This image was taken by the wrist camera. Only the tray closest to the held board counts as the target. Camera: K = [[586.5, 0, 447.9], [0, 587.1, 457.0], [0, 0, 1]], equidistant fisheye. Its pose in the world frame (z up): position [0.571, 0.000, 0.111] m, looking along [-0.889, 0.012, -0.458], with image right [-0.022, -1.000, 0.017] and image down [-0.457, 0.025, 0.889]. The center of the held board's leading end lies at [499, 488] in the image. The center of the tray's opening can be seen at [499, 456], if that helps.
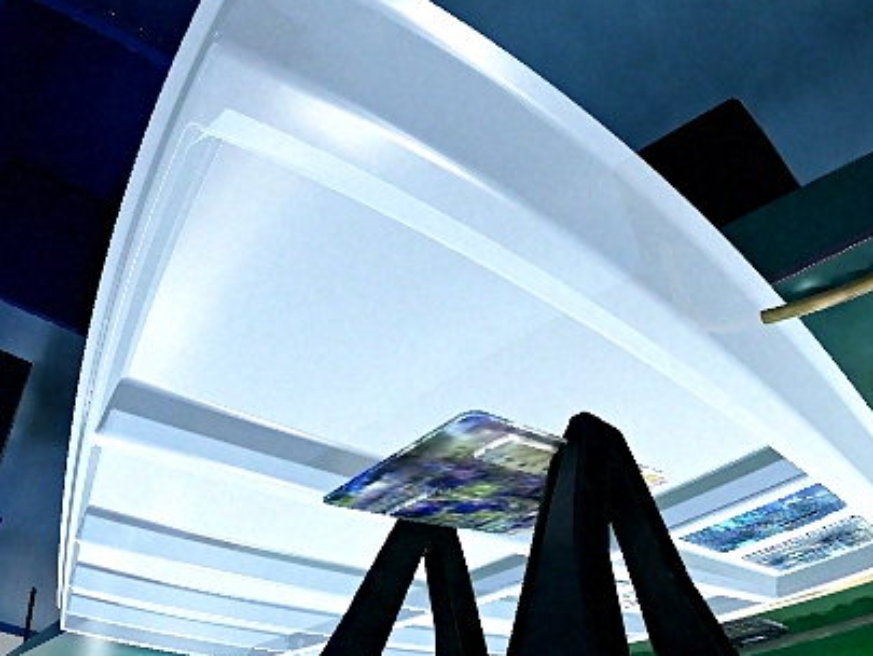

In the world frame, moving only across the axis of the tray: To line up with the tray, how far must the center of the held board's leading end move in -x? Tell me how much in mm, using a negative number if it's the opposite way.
-7.8

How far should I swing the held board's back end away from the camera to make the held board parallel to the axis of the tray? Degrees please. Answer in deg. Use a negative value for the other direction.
-5

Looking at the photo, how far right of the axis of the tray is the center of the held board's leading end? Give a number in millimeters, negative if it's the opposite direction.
-0.4

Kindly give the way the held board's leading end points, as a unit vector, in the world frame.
[0.09, 0.03, -1.00]

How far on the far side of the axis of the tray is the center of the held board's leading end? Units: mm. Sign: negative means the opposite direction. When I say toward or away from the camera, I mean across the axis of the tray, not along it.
7.8

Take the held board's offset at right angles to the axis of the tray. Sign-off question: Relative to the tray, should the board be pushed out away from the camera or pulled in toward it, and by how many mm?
In toward the camera, 7.8 mm

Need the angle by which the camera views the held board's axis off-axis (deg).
71 deg

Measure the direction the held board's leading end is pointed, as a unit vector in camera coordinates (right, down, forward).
[-0.04, -0.92, 0.38]

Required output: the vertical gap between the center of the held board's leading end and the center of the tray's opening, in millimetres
4.5 mm

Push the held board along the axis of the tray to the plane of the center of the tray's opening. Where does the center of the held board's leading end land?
[498, 471]
